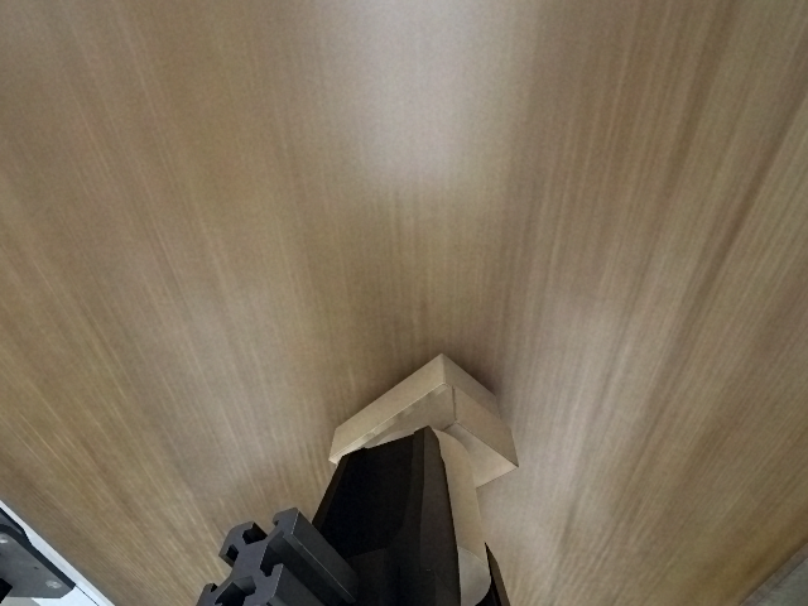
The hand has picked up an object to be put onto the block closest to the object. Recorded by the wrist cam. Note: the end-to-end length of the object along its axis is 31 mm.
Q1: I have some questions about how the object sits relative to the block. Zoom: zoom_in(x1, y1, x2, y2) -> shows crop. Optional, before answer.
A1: zoom_in(250, 136, 720, 606)
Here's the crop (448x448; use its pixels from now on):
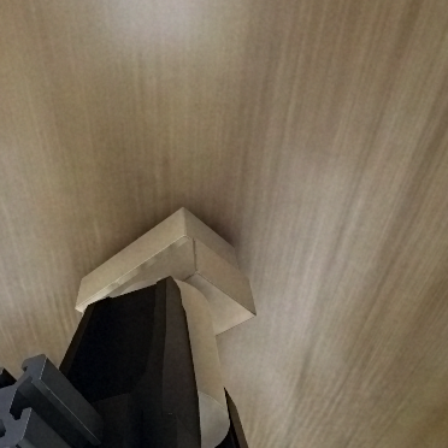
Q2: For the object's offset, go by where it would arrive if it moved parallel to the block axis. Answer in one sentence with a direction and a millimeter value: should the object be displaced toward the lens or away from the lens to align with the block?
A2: It should be displaced 21.9 mm away from the lens.
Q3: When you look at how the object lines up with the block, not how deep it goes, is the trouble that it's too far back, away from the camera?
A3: No
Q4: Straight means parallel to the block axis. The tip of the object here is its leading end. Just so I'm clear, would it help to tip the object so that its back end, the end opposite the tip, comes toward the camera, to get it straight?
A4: No
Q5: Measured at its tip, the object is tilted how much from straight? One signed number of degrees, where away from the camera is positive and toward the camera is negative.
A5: +7°
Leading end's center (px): (162, 312)
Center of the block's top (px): (161, 332)
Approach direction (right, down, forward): [0.04, -0.55, 0.83]
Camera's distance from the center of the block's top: 14.3 cm
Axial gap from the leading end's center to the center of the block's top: 7.4 mm
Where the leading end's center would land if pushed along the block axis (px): (162, 292)
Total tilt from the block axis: 7°
